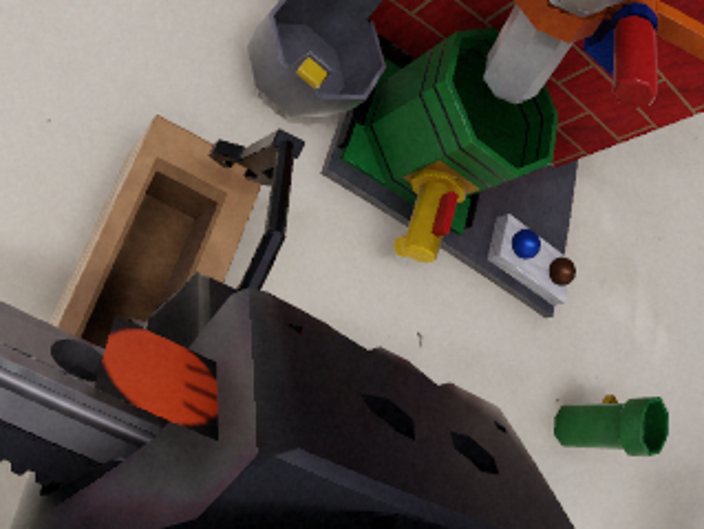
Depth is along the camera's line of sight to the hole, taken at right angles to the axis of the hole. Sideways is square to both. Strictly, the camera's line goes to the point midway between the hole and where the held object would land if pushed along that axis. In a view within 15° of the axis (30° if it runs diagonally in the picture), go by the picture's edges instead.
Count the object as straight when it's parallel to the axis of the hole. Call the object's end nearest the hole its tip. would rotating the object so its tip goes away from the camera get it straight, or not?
no
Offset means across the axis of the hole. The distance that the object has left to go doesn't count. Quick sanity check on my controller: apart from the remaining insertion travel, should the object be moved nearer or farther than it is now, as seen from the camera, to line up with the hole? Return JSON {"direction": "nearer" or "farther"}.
{"direction": "nearer"}
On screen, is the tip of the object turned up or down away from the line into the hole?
up
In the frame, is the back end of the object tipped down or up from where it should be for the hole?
down
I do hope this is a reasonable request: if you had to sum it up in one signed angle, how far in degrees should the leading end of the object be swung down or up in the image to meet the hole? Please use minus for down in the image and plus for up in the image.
-5°
